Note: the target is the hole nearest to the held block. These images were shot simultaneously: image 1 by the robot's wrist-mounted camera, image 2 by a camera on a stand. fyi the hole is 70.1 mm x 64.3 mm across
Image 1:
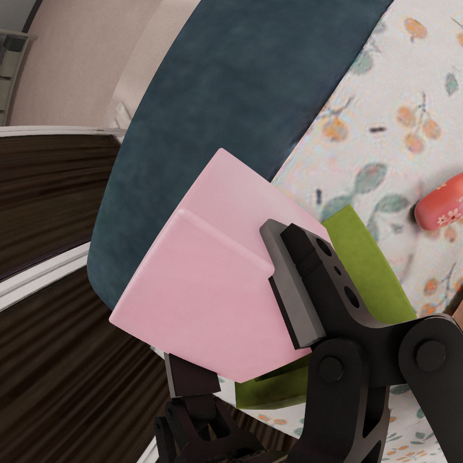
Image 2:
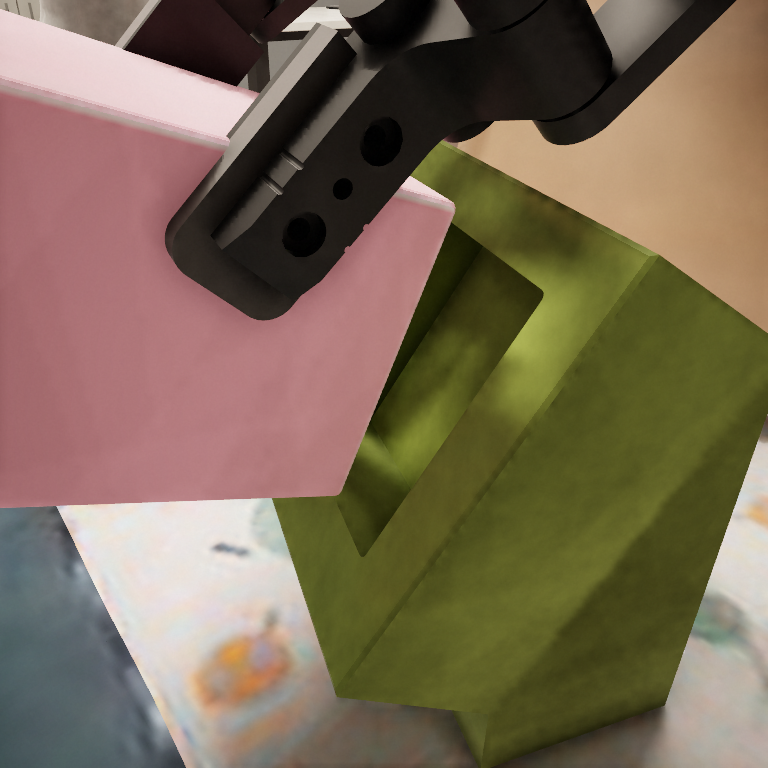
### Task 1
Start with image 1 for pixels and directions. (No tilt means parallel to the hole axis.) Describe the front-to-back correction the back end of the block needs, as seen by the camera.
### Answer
Leaning toward the camera
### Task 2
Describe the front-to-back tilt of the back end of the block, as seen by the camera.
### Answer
Leaning away from the camera
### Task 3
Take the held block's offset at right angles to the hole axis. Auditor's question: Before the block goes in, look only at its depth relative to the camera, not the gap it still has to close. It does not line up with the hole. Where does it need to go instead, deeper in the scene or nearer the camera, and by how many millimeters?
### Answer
Deeper in the scene, 8.0 mm
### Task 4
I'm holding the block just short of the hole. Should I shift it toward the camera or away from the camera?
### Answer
I should shift it away from the camera.
